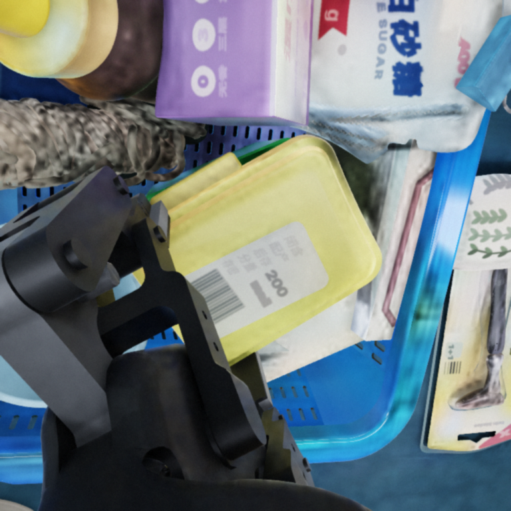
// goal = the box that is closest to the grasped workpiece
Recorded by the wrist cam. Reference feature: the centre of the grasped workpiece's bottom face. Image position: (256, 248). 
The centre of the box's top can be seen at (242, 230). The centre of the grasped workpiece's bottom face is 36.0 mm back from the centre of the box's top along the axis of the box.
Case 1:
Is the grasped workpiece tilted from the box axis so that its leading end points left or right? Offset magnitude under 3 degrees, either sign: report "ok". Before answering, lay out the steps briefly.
Leading end at (256, 248)
10 mm back along its center line: (262, 257)
If it were straight, that would be at (261, 255)
The difference has a component of 1.1 px right
At about 2.54 px/mm, that's 1.1 / 2.54 = 0.4 mm
Its rear end leans asin(0.4 / 10) = 2° that way, so its leading end points left
Answer: ok

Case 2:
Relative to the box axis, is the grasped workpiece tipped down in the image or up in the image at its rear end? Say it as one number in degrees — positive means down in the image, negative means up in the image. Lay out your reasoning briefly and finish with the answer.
Leading end at (256, 248)
10 mm back along its center line: (262, 257)
If it were straight, that would be at (261, 255)
The difference has a component of 1.7 px down in the image
At about 2.49 px/mm, that's 1.7 / 2.49 = 0.7 mm
Its rear end leans asin(0.7 / 10) = 4° that way, so its leading end points up in the image
Answer: 4

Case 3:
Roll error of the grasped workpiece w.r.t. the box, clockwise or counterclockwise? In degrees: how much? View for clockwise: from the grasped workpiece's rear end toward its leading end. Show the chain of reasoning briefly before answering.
Across its leading end, its midline runs from (160, 306) to (350, 191)
Matched to the box, that would run from (152, 295) to (355, 204)
So it's rolled about 8° counterclockwise
Answer: 8 degrees counterclockwise

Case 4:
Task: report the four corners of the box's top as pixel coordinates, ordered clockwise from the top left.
(130, 202), (298, 130), (340, 255), (190, 323)

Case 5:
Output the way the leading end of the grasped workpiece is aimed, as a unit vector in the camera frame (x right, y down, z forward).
[-0.25, -0.34, 0.91]

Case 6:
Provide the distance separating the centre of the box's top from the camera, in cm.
21.4 cm

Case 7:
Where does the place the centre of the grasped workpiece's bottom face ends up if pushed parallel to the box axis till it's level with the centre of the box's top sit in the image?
(240, 229)
